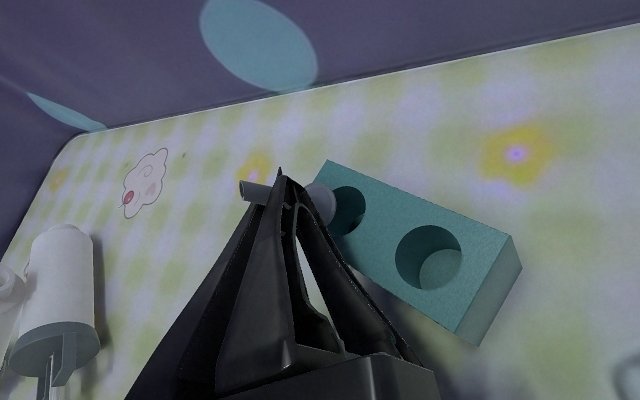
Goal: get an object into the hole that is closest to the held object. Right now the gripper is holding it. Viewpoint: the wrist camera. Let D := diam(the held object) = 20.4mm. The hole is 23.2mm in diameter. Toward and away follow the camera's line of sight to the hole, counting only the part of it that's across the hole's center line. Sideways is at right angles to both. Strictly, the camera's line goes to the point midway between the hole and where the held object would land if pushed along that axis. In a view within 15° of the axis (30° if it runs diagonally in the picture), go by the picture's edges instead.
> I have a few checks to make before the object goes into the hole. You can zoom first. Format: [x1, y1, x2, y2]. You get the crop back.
[240, 70, 480, 310]
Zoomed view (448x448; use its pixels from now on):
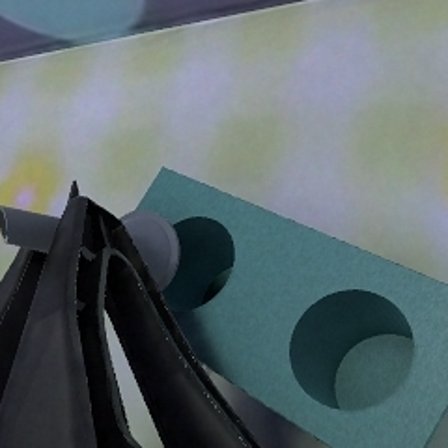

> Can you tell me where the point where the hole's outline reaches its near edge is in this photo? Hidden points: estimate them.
[222, 288]

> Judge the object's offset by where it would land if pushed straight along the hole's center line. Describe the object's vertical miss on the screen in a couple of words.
Too far down

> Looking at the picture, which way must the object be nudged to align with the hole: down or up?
Up

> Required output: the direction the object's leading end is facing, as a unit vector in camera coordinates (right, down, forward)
[0.51, 0.13, 0.85]

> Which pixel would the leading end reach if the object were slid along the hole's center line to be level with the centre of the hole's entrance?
[152, 263]

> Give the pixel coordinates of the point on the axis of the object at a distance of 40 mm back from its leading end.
[24, 229]

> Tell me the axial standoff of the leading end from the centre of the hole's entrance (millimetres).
5 mm

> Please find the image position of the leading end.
[140, 254]

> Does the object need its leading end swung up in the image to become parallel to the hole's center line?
No

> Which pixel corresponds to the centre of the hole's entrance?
[188, 262]

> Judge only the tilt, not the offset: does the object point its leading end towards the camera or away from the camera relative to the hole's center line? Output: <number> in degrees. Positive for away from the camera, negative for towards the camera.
11

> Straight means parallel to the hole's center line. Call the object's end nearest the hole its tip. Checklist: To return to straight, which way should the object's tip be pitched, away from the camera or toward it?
The tip should be pitched 11° toward the camera.

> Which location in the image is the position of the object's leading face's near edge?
[173, 277]

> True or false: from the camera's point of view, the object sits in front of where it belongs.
False

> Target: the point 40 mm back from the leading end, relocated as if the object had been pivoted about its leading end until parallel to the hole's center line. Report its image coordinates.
[27, 170]

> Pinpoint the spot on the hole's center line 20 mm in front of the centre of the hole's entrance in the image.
[142, 225]

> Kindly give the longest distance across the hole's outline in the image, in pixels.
102 px

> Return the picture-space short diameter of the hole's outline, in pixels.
81 px
